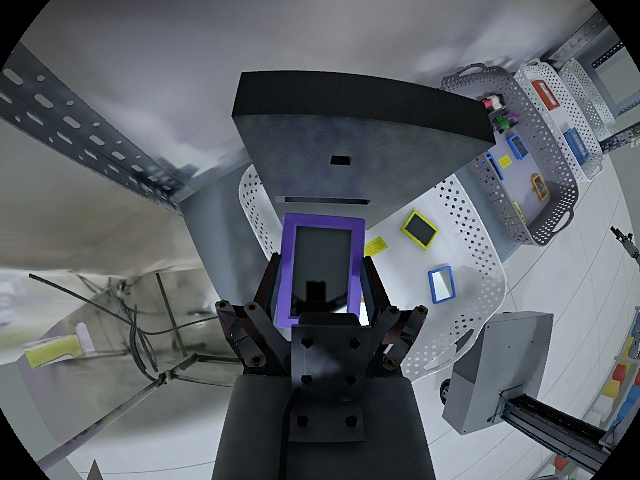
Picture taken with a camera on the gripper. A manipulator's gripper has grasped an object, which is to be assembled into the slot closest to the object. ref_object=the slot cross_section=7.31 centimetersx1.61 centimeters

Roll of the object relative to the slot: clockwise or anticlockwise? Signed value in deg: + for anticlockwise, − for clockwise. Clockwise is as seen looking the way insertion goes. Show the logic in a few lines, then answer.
Across its leading end, its midline runs from (284, 213) to (364, 219)
Matched to the slot, that would run from (284, 212) to (364, 219)
So it's rolled about 2° anticlockwise
Final answer: +2

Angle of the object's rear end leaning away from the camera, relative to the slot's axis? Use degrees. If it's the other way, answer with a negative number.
+1

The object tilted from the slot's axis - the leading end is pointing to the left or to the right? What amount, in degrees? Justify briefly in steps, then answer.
Leading end at (324, 215)
50 mm back along its center line: (320, 273)
If it were straight, that would be at (324, 273)
The difference has a component of 3.3 px to the left
At about 1.18 px/mm, that's 3.3 / 1.18 = 2.8 mm
Its rear end leans asin(2.8 / 50) = 3° that way, so its leading end points to the right
Final answer: 3° right
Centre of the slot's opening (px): (327, 200)
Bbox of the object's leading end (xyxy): [283, 211, 366, 220]
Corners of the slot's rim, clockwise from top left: (283, 196), (372, 199), (367, 204), (285, 202)
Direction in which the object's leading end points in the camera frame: [0.07, -0.99, 0.11]
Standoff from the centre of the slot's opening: 11.6 mm
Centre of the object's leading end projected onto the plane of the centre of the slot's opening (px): (325, 203)
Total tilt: 3°
